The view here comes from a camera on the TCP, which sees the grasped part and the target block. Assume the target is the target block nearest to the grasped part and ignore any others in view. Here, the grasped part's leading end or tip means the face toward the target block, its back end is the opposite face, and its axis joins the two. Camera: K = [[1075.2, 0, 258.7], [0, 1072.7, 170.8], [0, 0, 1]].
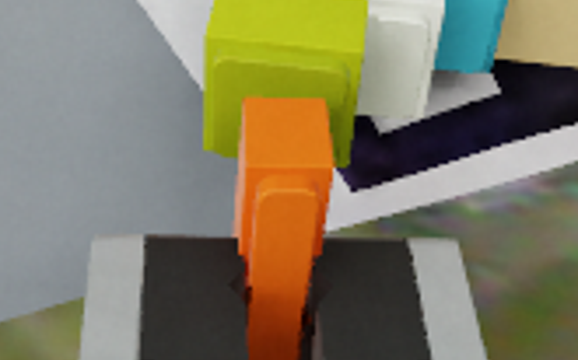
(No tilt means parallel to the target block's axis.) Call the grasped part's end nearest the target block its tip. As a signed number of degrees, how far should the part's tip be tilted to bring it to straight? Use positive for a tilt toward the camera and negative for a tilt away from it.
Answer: +2°
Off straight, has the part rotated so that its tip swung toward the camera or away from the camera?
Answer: Away from the camera
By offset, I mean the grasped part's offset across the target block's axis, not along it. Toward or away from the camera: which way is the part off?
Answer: Away from the camera
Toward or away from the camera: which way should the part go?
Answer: Toward the camera
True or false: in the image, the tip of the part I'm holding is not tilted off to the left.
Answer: False
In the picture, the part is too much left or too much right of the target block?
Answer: Too much right
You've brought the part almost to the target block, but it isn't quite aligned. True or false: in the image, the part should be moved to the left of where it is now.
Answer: True
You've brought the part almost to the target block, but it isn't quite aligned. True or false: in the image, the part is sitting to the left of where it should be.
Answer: False
